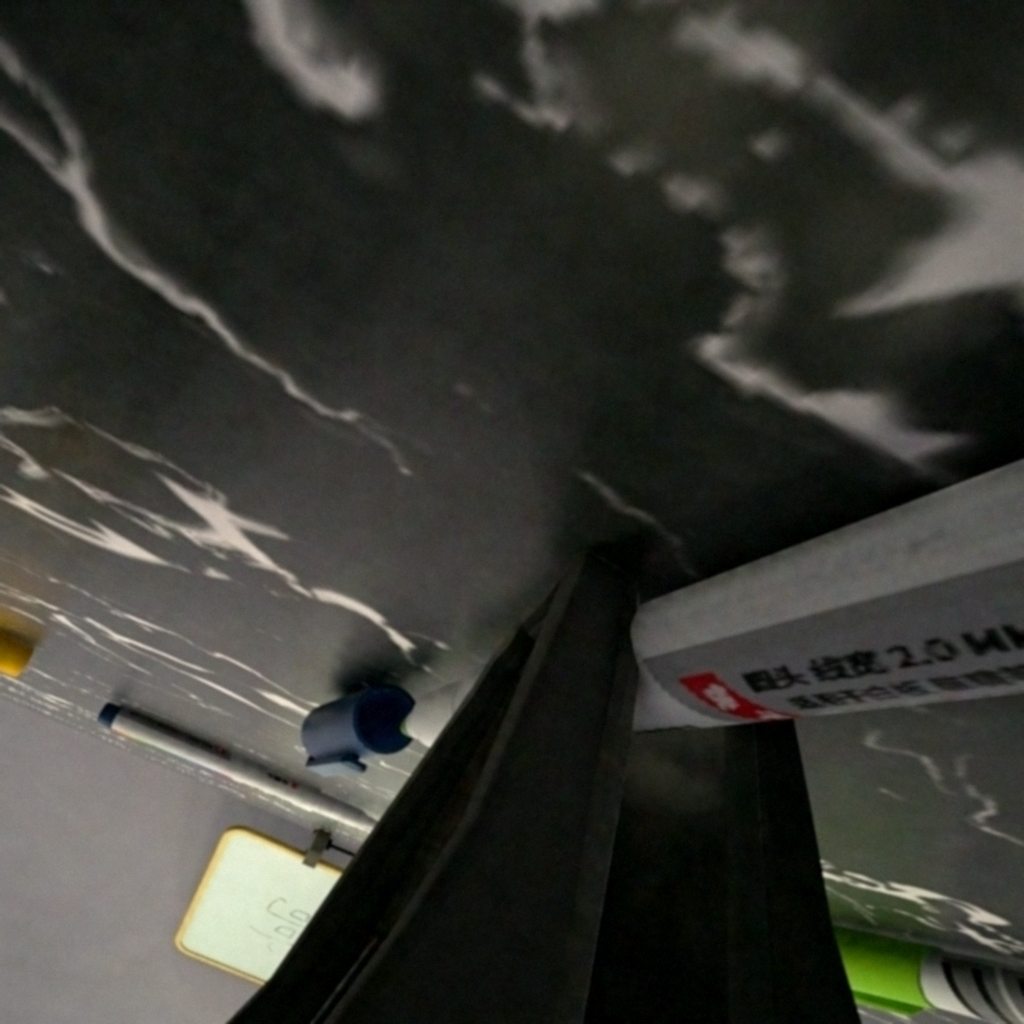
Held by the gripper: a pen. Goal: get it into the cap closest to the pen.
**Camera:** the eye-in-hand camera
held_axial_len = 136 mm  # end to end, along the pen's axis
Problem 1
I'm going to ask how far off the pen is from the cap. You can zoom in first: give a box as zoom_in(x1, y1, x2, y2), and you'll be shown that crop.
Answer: zoom_in(320, 660, 460, 800)
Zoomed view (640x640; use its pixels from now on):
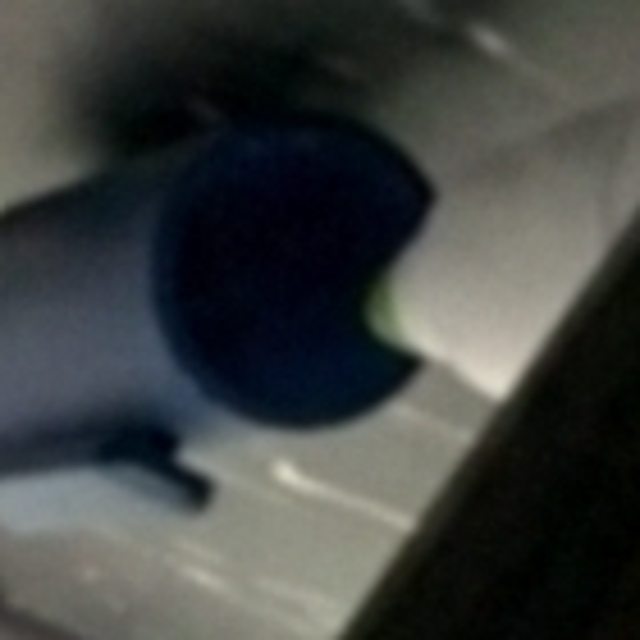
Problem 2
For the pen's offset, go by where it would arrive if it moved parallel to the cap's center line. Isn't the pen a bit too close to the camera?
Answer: No
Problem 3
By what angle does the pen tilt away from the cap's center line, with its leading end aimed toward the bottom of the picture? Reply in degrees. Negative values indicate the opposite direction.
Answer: 0
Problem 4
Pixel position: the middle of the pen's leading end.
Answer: (386, 309)
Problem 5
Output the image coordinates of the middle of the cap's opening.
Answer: (306, 269)
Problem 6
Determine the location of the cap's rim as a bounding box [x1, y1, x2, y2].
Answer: [172, 131, 436, 409]
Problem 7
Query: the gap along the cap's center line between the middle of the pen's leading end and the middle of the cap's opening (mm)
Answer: 2 mm
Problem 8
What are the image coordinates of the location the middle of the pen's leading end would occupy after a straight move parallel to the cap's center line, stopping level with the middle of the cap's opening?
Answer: (367, 313)
